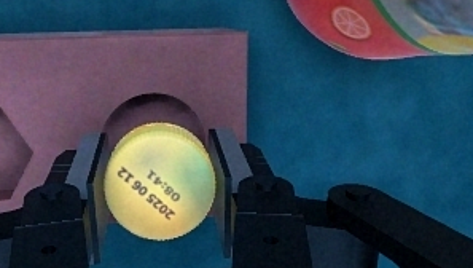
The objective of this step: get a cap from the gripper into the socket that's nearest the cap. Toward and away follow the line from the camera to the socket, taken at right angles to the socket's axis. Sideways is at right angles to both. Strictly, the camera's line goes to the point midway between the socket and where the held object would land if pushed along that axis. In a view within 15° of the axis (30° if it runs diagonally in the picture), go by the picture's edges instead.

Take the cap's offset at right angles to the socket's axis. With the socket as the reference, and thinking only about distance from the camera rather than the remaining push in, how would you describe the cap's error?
Further from the camera than the target
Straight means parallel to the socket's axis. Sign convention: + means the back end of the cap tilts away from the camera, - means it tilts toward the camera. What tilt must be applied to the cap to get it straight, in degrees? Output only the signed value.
+8
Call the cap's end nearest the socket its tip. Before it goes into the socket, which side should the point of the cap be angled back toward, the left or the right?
It should be angled back toward the left.
